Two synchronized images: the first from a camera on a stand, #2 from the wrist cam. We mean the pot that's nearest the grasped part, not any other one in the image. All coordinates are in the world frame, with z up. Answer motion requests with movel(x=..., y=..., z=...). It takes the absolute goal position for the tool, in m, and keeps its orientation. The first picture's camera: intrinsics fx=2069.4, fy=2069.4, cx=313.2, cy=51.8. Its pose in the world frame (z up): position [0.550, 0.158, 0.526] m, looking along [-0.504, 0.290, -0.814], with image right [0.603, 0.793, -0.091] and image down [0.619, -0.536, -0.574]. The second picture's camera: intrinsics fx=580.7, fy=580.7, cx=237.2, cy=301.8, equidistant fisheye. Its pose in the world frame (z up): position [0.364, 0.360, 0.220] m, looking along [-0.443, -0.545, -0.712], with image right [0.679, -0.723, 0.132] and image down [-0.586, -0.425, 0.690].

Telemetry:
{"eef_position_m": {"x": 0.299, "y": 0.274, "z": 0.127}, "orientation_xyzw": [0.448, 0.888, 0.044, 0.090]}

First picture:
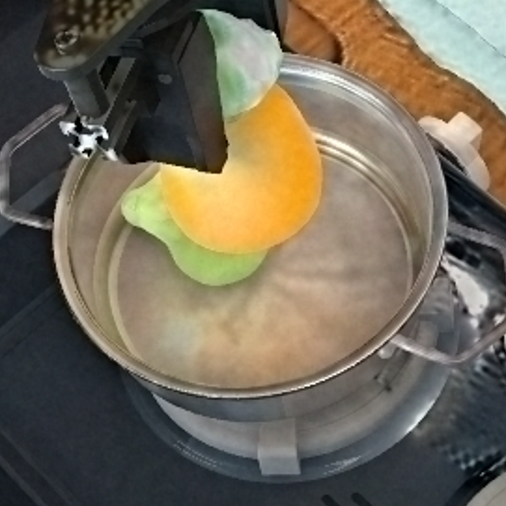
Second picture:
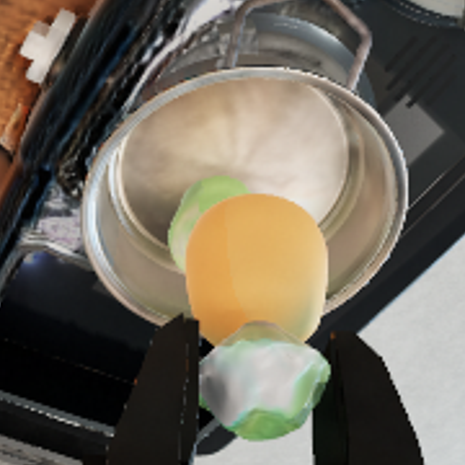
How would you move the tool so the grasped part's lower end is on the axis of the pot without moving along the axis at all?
movel(x=0.298, y=0.273, z=0.127)

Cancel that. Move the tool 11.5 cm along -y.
movel(x=0.299, y=0.159, z=0.127)
